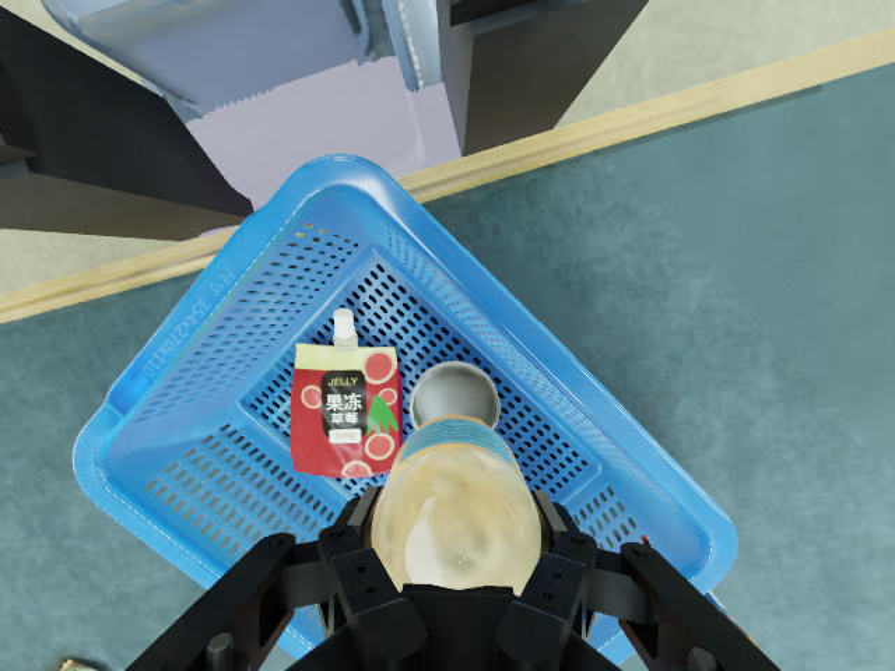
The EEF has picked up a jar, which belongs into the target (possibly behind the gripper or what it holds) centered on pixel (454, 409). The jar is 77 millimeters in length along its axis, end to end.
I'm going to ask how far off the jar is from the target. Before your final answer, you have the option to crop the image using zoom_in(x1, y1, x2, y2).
zoom_in(230, 251, 650, 671)
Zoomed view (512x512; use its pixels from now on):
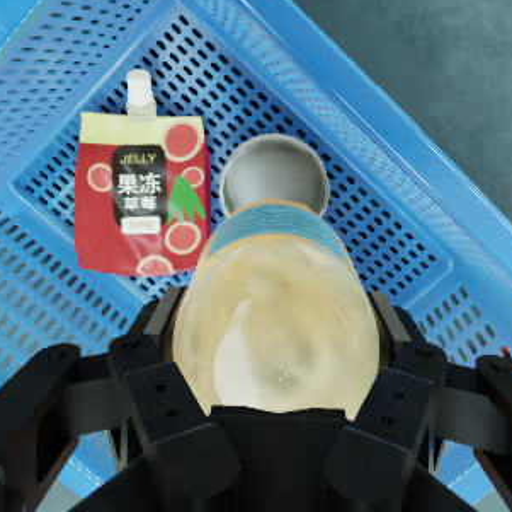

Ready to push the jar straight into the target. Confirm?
Not yet. Tilt the jar's rear end 8° away from the camera, pivoting on its leading end. Shift the jar 4 mm towards the camera. Then guide it straight in.

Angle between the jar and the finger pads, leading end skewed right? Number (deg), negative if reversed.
0

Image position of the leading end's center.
[274, 265]

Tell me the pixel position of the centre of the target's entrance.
[273, 192]

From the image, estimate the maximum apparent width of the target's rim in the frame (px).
102 px

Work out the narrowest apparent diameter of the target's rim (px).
96 px

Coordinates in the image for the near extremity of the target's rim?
[273, 142]

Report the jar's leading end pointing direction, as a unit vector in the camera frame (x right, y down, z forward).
[0.01, -0.06, 1.00]

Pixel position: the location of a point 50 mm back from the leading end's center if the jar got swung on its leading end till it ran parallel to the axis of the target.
[275, 341]

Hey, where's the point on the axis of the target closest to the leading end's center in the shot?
[274, 258]
